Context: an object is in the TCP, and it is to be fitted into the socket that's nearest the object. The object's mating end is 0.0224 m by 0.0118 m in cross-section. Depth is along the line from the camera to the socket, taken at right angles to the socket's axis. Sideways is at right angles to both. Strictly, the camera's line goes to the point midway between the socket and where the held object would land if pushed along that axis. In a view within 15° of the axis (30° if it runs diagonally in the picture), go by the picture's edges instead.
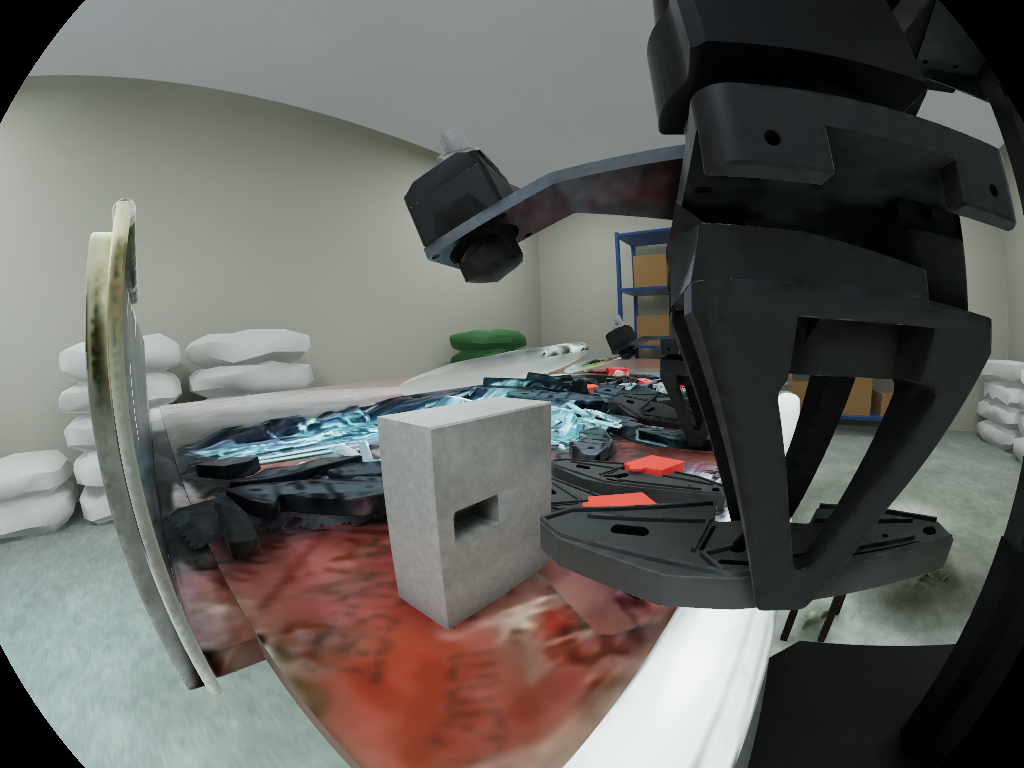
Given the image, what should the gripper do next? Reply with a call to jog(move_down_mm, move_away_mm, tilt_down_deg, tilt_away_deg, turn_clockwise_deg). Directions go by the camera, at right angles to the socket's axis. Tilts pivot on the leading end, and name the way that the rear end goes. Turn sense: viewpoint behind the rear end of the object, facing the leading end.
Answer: jog(2.8, -0.4, 9, -12, 2)
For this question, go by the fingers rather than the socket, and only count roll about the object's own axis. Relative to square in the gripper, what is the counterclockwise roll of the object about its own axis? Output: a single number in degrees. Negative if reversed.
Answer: +1
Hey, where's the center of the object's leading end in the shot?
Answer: (540, 531)
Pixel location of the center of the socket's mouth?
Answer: (477, 518)
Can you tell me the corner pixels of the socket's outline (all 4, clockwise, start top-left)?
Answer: (452, 512), (498, 493), (499, 523), (455, 544)
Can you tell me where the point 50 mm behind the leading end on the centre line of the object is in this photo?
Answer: (697, 547)
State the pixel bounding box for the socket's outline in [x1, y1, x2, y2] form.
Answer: [452, 493, 499, 544]
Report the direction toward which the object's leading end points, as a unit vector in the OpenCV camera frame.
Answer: [-0.91, 0.00, 0.42]
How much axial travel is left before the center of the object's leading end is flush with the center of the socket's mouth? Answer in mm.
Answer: 27 mm
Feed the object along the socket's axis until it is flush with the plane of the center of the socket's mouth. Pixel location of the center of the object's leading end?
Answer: (480, 511)
